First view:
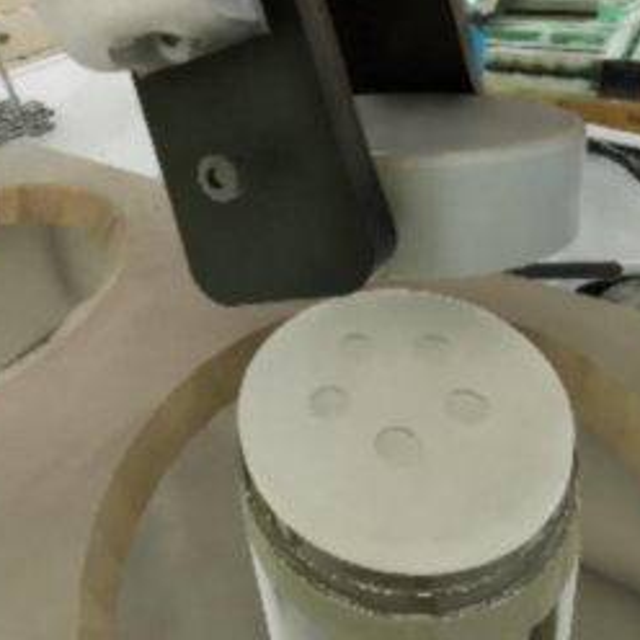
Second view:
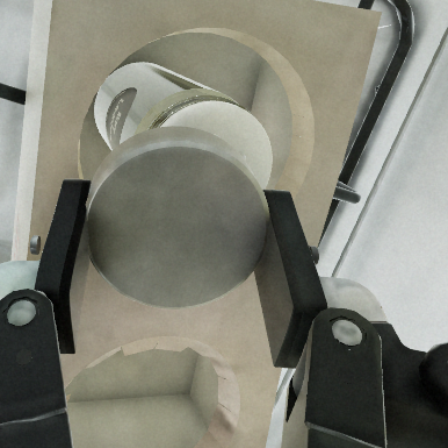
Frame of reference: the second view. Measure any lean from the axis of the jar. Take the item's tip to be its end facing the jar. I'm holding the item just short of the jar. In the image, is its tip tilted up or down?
Up
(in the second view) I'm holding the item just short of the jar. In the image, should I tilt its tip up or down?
Down
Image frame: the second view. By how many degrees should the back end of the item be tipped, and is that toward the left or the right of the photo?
14°, toward the right.
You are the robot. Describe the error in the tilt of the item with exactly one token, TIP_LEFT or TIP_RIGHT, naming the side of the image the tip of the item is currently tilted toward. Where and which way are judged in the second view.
TIP_RIGHT
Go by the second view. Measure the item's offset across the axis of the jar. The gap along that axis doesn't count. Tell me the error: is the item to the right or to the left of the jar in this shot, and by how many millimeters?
To the left, 16.6 millimeters
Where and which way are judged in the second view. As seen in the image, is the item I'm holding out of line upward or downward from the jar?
downward
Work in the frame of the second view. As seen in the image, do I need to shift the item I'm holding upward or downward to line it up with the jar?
upward
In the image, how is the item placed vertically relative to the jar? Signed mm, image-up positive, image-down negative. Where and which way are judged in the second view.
-4.3 mm
